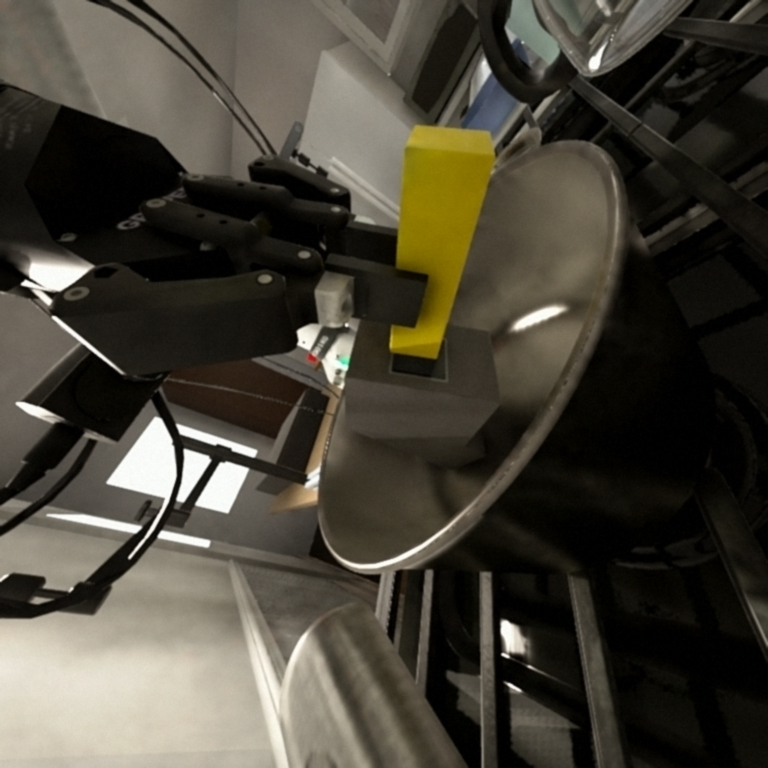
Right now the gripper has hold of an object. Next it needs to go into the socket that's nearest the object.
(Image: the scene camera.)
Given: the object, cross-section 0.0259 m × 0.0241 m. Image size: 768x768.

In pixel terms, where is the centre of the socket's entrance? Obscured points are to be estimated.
(419, 354)
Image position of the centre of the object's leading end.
(415, 338)
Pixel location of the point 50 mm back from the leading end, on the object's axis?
(432, 244)
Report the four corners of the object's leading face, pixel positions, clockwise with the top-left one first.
(397, 319), (439, 325), (436, 359), (389, 352)
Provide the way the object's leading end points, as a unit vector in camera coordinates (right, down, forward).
[-0.03, 0.58, 0.82]
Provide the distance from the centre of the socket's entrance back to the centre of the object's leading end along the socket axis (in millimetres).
7.7 mm
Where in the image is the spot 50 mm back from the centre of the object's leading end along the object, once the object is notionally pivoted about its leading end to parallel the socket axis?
(441, 243)
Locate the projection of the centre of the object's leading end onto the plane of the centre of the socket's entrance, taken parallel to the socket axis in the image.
(412, 348)
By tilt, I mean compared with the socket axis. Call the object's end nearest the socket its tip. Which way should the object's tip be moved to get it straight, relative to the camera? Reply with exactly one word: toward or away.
toward
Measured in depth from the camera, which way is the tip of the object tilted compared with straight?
Away from the camera
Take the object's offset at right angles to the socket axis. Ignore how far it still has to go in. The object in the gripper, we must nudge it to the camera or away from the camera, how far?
To the camera, 3.4 mm.
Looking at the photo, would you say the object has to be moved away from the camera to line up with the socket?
No
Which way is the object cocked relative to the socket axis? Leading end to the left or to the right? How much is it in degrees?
right, 3.6°
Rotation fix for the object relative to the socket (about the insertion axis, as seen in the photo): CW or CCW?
CCW
